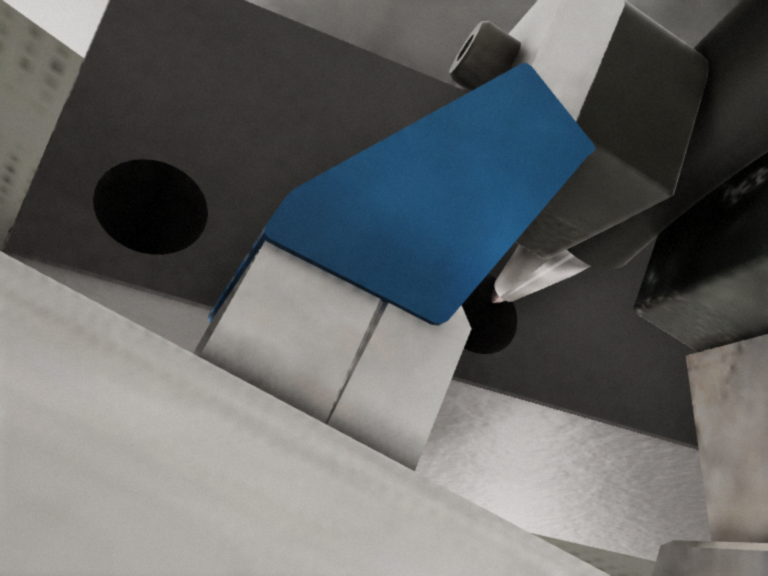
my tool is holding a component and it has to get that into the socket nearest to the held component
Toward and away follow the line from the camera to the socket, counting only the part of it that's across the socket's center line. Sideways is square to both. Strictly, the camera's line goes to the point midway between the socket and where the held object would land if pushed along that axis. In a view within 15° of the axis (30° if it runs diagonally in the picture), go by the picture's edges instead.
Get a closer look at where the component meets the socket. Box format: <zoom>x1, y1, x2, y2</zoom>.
<zoom>360, 240, 560, 440</zoom>
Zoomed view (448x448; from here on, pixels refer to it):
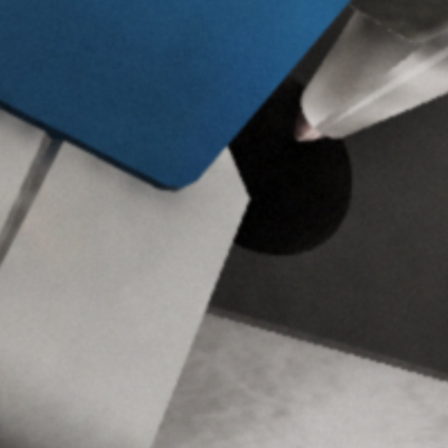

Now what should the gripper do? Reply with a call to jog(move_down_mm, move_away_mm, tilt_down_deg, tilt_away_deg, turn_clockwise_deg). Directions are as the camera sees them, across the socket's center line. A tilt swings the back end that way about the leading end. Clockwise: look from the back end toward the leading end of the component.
jog(-0.7, 2.9, 0, -3, 0)
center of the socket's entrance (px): (257, 153)
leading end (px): (297, 135)
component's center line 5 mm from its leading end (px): (347, 94)
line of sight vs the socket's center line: 40.4 degrees
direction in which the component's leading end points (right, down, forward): [-0.44, 0.47, 0.77]
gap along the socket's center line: 7.2 mm
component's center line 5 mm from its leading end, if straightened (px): (344, 96)
